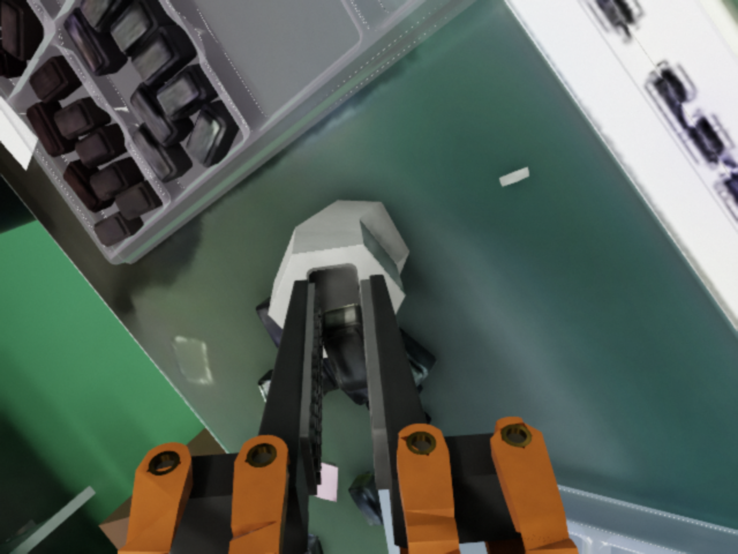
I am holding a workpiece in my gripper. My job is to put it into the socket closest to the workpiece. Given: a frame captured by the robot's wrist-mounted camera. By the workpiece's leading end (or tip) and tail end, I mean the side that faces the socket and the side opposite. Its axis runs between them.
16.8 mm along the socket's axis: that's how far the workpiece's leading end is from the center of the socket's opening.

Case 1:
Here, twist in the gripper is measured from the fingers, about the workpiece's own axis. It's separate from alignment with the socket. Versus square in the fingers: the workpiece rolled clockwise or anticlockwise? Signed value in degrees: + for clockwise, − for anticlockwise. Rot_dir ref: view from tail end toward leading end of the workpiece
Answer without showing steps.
-12
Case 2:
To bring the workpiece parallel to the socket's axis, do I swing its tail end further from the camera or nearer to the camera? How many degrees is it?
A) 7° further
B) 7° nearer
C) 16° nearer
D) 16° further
B
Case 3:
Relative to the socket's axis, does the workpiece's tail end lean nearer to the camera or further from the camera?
further
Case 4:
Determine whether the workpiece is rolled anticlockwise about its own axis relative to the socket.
yes
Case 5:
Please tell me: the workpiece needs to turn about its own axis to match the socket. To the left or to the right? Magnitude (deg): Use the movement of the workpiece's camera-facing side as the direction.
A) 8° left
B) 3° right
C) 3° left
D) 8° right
D
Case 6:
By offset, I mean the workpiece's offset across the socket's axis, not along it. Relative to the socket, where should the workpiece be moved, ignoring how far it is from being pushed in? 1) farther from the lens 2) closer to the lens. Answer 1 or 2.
2
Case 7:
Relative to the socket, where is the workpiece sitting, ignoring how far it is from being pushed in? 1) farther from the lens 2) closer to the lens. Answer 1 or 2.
1
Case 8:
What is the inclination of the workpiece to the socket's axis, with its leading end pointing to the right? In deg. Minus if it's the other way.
1
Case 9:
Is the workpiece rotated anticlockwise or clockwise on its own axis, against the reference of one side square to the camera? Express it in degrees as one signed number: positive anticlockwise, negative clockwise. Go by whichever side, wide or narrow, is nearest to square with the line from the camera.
13
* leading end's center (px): (350, 337)
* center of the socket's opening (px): (336, 305)
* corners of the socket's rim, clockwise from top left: (307, 271), (354, 265), (364, 336), (320, 342)
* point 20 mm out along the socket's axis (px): (338, 333)
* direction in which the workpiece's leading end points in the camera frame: [-0.06, -0.52, 0.85]
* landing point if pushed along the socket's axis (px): (348, 314)
